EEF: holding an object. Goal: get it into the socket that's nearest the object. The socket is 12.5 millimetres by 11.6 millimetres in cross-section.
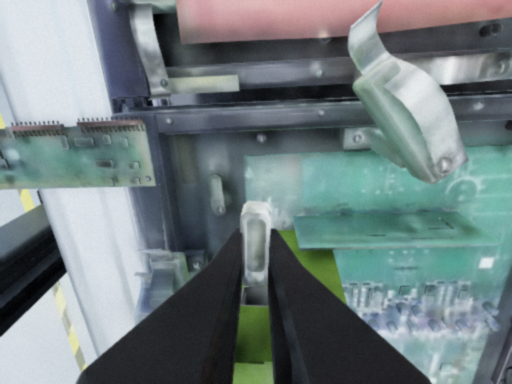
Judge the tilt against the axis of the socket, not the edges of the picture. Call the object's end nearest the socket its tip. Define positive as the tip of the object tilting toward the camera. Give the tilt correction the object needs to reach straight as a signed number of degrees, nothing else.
6

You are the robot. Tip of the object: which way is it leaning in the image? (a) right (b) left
b

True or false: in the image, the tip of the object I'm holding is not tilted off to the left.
False

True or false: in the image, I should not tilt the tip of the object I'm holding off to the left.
True

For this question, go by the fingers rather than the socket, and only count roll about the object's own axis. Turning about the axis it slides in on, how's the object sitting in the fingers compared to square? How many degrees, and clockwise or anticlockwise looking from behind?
5 degrees clockwise

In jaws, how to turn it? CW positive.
-5°

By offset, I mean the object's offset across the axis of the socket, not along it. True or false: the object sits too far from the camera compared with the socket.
False

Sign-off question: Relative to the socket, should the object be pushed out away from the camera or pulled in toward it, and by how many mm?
Out away from the camera, 2.7 mm
